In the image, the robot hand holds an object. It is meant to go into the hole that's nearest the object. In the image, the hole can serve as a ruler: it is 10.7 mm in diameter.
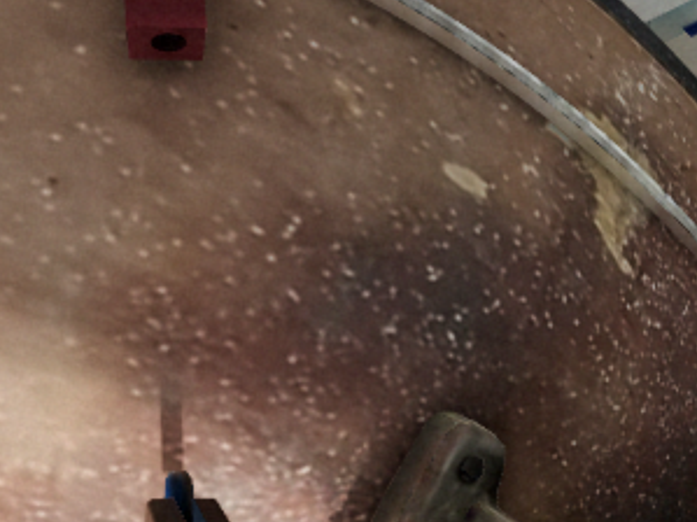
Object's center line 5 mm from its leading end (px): (179, 490)
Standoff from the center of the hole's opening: 124.9 mm
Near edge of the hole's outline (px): (167, 33)
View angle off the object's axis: 80°
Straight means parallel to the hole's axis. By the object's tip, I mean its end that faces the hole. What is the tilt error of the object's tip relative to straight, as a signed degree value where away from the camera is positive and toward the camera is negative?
+16°
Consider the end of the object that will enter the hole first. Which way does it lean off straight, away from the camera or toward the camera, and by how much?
Away from the camera, 16°
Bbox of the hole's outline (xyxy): [150, 33, 186, 51]
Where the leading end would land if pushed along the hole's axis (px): (175, 42)
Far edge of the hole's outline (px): (169, 51)
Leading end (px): (178, 471)
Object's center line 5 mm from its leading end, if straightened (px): (177, 490)
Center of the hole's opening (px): (168, 42)
